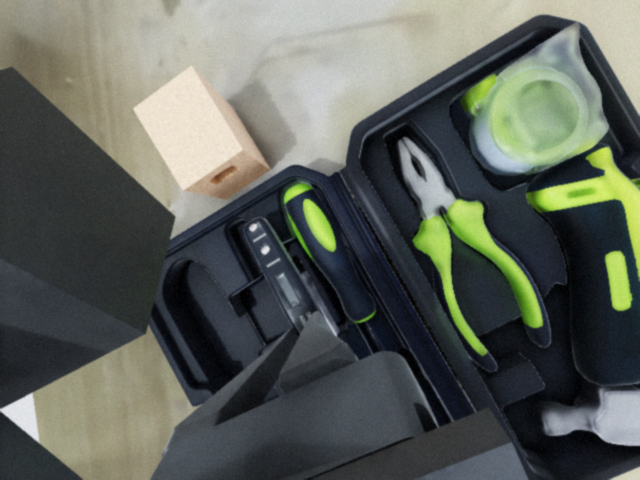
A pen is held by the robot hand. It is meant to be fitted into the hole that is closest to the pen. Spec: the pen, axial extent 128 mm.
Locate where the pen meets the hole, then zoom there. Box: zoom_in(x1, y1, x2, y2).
zoom_in(140, 160, 320, 340)
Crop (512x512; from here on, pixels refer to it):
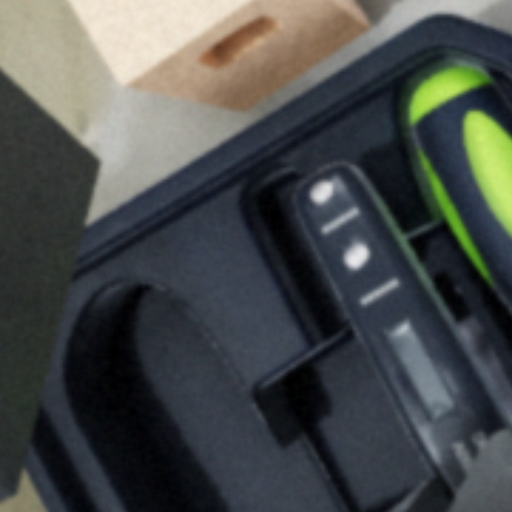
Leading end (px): (320, 173)
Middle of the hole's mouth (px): (240, 42)
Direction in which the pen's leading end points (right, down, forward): [-0.50, -0.85, 0.16]
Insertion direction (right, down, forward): [-0.52, -0.85, 0.01]
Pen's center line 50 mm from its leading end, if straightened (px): (448, 383)
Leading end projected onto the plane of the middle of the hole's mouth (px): (237, 36)
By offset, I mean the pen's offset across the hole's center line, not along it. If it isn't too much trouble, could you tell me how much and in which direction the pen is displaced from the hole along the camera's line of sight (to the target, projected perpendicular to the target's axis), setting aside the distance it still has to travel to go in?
4 mm toward the camera
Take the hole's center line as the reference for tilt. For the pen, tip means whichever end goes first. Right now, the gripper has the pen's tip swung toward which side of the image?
Right
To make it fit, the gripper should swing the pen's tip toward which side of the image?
Left
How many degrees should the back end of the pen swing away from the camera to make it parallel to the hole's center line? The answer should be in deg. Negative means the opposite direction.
8
